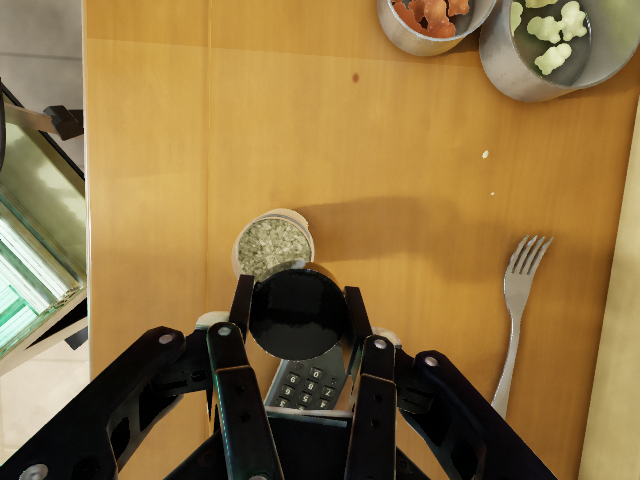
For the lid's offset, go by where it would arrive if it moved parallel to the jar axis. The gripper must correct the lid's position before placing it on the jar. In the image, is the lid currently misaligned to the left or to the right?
To the right
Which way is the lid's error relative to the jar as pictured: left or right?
Right
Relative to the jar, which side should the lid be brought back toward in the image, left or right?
Left
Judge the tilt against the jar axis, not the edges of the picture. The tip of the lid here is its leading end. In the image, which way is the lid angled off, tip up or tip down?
Tip up
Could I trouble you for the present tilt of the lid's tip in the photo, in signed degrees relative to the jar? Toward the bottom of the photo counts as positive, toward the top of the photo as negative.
-8°
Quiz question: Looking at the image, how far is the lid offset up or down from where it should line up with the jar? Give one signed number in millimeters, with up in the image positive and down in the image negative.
-21 mm
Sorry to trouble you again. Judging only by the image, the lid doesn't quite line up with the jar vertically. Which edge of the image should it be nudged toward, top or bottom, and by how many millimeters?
Top, 21 mm
